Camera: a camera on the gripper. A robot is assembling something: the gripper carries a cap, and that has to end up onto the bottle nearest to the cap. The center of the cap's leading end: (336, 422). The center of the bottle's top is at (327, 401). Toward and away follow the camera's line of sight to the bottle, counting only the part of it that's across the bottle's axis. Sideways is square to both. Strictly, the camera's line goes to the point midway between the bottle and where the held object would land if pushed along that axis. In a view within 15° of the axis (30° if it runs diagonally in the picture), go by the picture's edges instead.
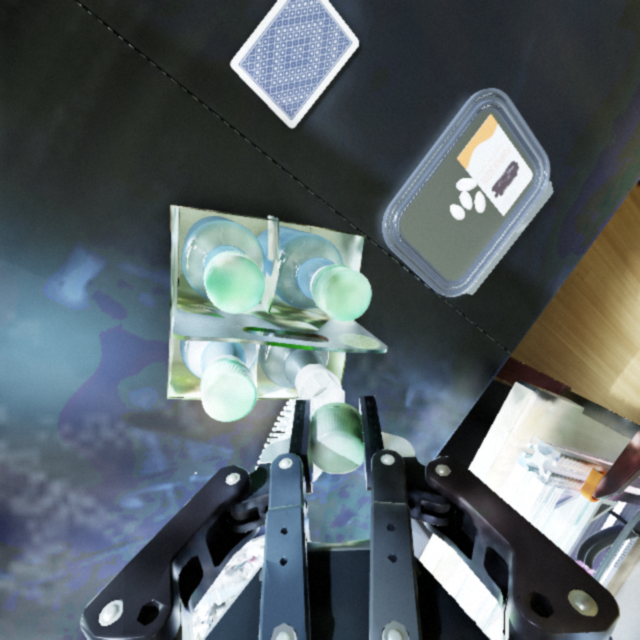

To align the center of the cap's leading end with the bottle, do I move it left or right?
Right
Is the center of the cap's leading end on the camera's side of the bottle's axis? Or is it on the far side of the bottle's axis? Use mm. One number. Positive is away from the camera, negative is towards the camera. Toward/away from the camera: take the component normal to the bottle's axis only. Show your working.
Leading end at (336, 422), bottle at (327, 401)
Gap along the axis ≈ 16.0 mm
Pushed straight on, it lands at (326, 406)
Its miss has a component of 3.3 px away from the camera
Scale that way ≈ 1.61 px/mm
Offset = 3.3 / 1.61 = 2.0 mm
Answer: +2.0
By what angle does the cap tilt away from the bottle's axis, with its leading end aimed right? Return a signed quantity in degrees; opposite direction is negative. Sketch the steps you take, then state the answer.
Leading end at (336, 422)
20 mm back along its center line: (337, 454)
If it were straight, that would be at (353, 447)
The difference has a component of 16.8 px left
At about 2.34 px/mm, that's 16.8 / 2.34 = 7.2 mm
Its rear end leans asin(7.2 / 20) = 21° that way, so its leading end points right
Answer: +21
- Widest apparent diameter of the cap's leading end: 52 px
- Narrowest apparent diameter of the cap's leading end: 40 px
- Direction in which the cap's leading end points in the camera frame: [0.03, -0.44, 0.90]
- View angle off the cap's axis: 41 degrees
